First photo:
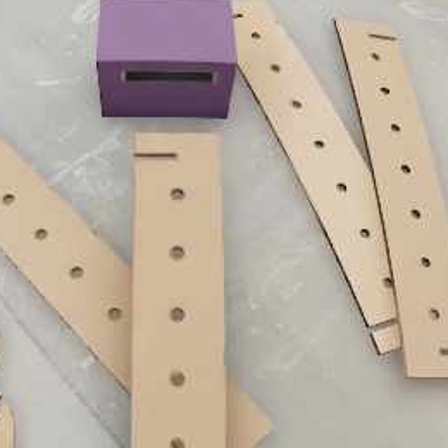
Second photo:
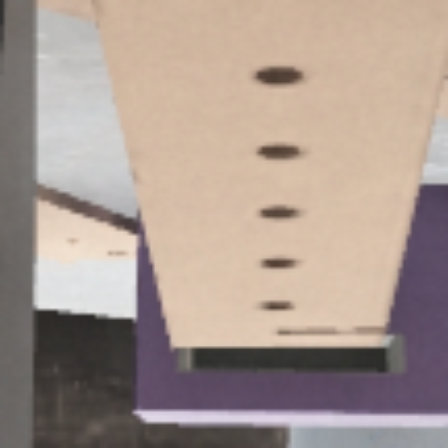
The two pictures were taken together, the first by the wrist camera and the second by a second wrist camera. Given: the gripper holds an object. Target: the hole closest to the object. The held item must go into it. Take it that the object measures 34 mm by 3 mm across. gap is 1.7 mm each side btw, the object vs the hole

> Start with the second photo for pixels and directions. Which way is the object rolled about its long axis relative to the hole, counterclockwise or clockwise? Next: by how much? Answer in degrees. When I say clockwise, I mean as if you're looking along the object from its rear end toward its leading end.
1° counterclockwise
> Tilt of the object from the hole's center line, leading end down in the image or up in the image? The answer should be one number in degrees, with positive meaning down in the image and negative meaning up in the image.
7
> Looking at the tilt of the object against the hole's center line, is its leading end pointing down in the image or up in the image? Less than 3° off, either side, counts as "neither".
down
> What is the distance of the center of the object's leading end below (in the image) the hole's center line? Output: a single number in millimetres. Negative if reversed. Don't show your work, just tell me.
0.4
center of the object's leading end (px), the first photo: (176, 134)
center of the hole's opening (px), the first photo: (169, 76)
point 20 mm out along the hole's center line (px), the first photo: (169, 111)
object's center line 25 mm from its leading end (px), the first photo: (177, 190)
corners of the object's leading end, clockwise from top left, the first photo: (133, 133), (219, 133), (218, 137), (134, 136)
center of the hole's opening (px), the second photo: (290, 352)
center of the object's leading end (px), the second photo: (276, 337)
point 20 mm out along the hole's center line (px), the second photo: (291, 341)
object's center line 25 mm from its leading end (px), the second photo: (276, 299)
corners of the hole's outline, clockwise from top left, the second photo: (186, 332), (395, 335), (395, 372), (185, 369)
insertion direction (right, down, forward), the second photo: [0.03, 0.32, 0.95]
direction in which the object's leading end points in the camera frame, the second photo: [0.03, 0.44, 0.90]
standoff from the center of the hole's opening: 32.3 mm
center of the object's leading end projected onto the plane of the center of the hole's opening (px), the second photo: (276, 354)
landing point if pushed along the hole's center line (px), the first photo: (175, 75)
